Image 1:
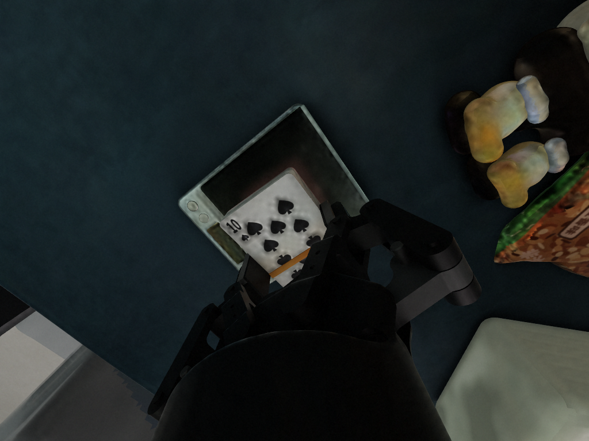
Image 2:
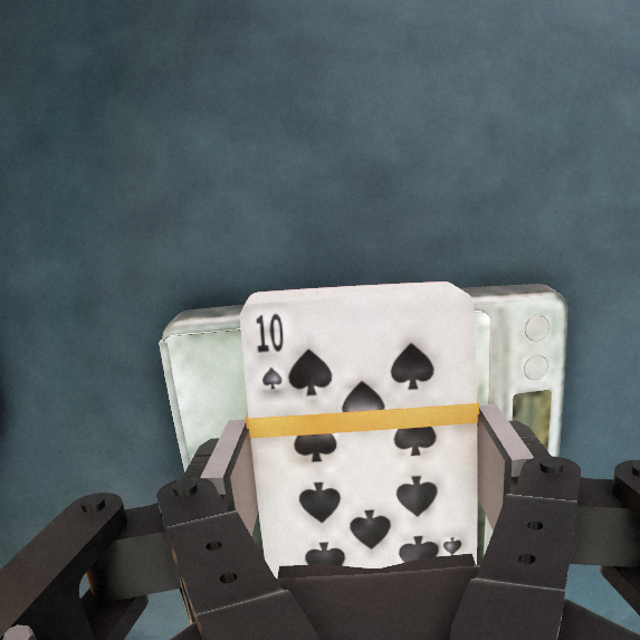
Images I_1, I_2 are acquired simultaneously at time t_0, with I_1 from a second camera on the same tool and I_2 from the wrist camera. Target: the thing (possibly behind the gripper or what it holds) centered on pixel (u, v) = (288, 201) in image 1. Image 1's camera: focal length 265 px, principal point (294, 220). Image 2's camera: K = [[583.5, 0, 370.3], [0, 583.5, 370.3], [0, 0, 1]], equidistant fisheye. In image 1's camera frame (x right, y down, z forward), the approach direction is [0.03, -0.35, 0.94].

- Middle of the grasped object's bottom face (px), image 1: (293, 232)
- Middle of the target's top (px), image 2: (337, 471)
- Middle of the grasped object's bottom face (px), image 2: (360, 440)
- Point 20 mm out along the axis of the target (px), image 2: (338, 505)
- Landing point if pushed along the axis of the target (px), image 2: (357, 416)
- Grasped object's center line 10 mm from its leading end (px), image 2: (361, 451)
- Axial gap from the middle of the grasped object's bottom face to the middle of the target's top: 16.3 mm
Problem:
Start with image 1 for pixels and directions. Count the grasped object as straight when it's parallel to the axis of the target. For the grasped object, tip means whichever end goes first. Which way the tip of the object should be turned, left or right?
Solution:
It should be turned to the right.
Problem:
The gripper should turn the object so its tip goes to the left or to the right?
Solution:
So the tip goes to the right.
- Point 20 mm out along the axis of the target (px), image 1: (286, 208)
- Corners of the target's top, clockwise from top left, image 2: (159, 338), (491, 312), (483, 572), (216, 592)
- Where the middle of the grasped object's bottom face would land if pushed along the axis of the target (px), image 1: (294, 224)
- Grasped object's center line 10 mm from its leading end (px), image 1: (295, 240)
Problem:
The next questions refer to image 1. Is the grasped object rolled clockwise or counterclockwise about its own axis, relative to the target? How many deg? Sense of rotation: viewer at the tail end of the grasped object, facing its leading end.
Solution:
1° clockwise
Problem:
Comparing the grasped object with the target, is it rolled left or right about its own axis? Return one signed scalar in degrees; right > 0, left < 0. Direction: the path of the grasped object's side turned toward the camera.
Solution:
+1
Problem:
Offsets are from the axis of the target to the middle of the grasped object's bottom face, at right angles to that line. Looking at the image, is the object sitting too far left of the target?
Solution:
No
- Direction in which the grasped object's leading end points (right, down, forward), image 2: [-0.04, -0.16, 0.99]
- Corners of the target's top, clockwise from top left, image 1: (199, 188), (302, 104), (376, 213), (276, 276)
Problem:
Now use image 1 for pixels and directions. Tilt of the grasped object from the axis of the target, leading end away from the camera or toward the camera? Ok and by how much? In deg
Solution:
8° toward
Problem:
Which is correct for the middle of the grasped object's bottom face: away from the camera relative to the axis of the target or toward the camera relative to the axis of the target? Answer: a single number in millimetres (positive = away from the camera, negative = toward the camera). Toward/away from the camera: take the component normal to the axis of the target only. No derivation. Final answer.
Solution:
+18.8
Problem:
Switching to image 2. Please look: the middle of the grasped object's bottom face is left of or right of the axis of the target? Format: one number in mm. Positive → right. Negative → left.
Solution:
+7.4
